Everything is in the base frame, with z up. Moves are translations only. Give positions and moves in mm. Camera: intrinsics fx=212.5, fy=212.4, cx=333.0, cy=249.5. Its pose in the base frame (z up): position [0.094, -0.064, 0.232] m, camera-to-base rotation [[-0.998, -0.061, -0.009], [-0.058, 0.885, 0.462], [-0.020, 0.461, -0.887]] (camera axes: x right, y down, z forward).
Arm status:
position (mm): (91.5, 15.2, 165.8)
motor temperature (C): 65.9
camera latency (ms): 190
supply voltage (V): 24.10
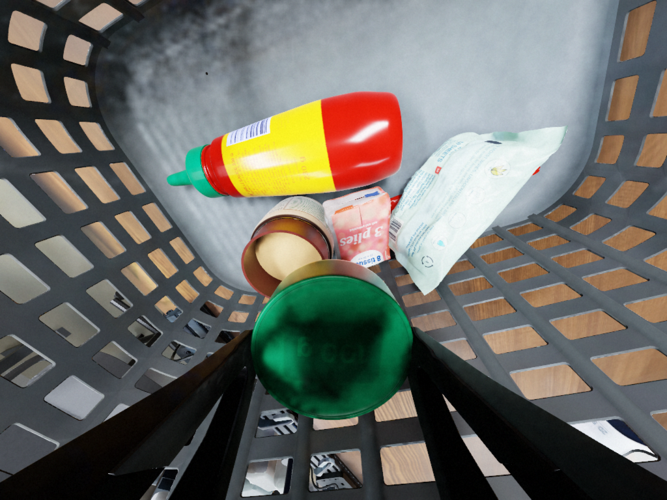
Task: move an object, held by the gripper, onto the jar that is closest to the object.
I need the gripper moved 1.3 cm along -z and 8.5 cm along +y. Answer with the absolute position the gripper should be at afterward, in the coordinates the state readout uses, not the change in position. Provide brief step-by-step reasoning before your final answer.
Now at (91.5, 15.2, 165.8)
Move by (0.0, 85.0, -13.0)
x: 91.5 + 0.0 = 91.5
y: 15.2 + 85.0 = 100.2
z: 165.8 - 13.0 = 152.8
So: (91.5, 100.2, 152.8)
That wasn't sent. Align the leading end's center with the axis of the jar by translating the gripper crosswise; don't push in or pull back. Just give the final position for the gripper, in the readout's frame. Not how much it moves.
(126.1, 13.1, 165.8)
